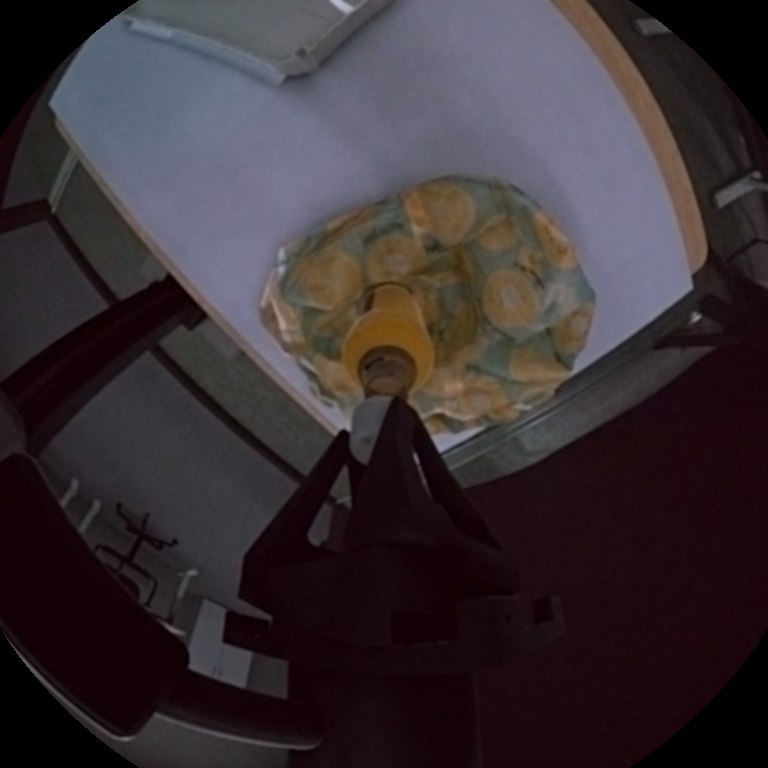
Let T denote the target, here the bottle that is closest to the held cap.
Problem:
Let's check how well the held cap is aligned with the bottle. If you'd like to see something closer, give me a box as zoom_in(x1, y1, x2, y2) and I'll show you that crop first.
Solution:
zoom_in(330, 360, 450, 480)
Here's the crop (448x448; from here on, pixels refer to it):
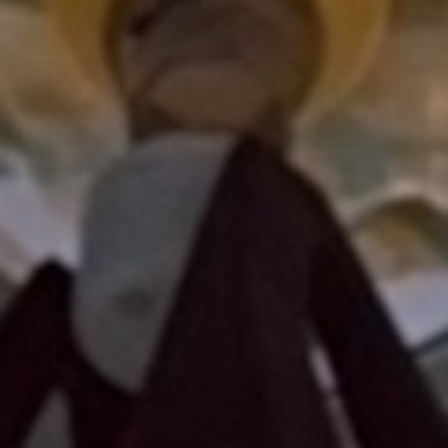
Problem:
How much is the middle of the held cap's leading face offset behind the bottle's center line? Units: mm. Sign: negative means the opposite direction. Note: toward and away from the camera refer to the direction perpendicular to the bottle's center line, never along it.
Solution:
0
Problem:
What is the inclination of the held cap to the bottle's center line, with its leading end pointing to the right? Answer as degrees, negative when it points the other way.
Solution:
-0.8
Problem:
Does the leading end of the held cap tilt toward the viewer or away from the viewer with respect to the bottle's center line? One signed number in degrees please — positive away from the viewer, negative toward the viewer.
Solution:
-8.3
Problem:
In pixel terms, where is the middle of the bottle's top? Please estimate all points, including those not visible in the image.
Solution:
(209, 127)
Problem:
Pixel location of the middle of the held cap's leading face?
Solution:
(202, 220)
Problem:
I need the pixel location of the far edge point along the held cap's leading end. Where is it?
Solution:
(197, 296)
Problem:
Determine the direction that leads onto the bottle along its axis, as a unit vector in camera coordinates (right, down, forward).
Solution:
[0.03, -0.53, 0.85]
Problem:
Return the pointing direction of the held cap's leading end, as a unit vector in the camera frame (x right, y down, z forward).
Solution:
[0.03, -0.65, 0.76]
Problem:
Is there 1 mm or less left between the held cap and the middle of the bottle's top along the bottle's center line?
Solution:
No
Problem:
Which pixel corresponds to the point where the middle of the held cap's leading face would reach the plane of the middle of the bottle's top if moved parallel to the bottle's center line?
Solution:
(207, 128)
